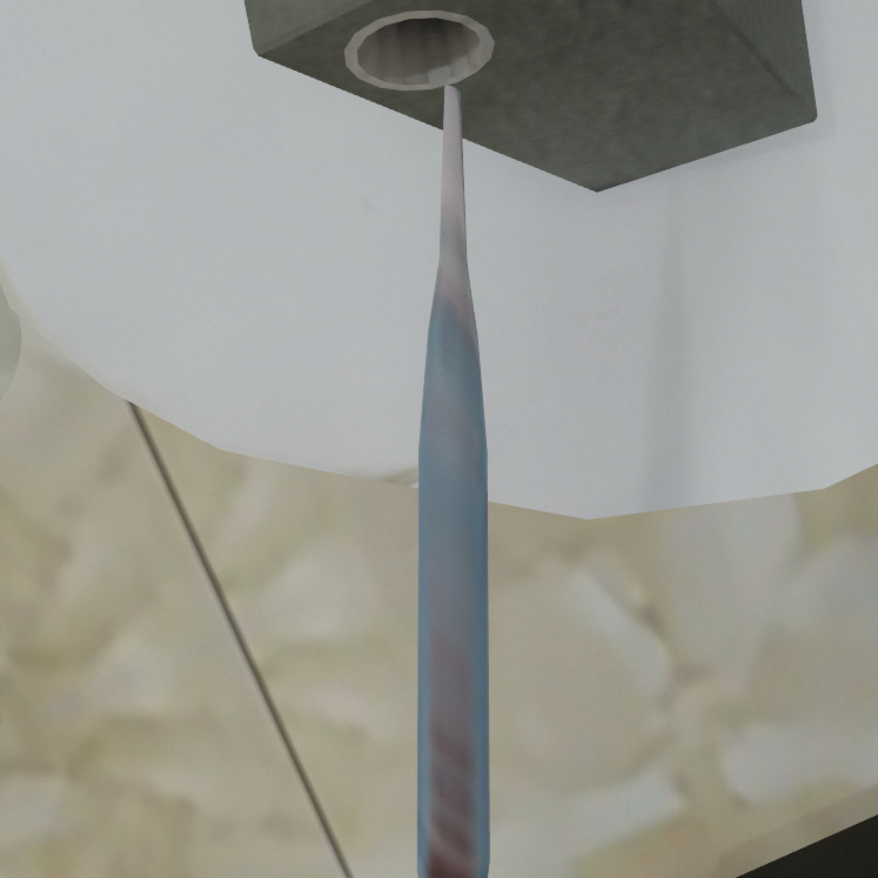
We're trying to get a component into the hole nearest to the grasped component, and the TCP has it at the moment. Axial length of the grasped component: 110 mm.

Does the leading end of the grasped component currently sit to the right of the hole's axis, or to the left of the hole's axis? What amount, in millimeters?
2 mm right
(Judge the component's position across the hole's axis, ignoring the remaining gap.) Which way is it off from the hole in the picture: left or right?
Right
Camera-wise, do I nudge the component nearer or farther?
farther
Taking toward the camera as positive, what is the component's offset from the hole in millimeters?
1 mm
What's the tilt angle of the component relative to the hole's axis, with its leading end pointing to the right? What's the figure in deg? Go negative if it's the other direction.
10.4
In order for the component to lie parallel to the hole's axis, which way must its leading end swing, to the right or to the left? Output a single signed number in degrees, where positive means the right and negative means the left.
-10.4
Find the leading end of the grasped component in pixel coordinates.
(452, 90)
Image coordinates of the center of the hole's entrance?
(420, 53)
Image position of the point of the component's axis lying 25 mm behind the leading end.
(452, 373)
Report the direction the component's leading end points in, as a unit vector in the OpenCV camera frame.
[0.00, -0.99, -0.11]
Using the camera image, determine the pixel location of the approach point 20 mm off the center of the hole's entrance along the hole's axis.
(459, 276)
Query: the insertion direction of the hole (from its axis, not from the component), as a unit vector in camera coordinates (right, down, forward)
[-0.18, -0.98, -0.10]
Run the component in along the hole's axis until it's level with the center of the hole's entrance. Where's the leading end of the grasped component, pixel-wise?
(444, 42)
